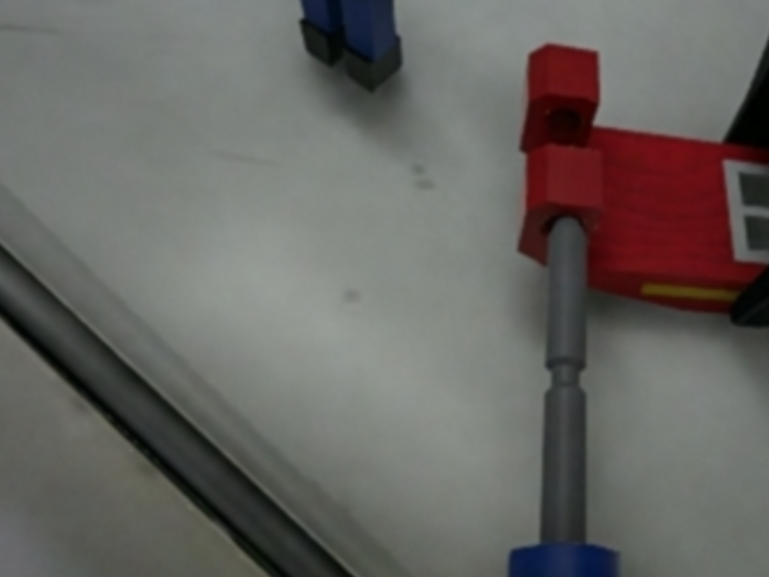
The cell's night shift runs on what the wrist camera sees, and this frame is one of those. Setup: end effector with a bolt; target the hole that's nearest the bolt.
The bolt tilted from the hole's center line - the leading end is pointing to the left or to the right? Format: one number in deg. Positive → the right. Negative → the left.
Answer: 1.1
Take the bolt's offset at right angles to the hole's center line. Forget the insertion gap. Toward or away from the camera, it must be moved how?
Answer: Away from the camera
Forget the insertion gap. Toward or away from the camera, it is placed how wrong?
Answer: Too much toward the camera
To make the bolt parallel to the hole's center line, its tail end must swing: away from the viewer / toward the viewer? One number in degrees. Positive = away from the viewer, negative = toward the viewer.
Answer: 6.6
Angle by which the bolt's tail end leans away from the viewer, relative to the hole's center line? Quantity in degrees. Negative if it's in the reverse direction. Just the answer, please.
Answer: -6.6
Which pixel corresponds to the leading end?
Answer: x=567, y=223
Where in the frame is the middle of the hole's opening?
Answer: x=563, y=122
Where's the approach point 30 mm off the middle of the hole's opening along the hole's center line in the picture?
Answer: x=563, y=233
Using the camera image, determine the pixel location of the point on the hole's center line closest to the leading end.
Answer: x=563, y=232
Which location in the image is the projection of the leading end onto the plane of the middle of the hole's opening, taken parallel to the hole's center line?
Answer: x=566, y=112
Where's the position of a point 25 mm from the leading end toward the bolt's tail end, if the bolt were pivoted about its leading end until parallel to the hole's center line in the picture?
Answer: x=568, y=330
